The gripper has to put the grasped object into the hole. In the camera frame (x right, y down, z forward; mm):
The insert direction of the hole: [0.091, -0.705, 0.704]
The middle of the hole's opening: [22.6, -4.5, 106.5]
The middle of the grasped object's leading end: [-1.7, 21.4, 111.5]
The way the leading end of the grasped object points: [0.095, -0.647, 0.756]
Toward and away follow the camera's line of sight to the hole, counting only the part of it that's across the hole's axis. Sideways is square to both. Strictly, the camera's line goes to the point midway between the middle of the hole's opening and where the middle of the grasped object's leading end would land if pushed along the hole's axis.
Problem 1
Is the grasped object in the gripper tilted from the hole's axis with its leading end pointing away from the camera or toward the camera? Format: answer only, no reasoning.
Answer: Away
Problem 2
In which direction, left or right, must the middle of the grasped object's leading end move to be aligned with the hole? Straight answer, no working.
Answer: Right
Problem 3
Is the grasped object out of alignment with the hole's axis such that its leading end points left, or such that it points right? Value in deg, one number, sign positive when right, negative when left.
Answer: 0.0
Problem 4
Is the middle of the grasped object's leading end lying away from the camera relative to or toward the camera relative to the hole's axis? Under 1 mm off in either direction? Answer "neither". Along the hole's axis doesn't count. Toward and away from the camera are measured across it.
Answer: Away
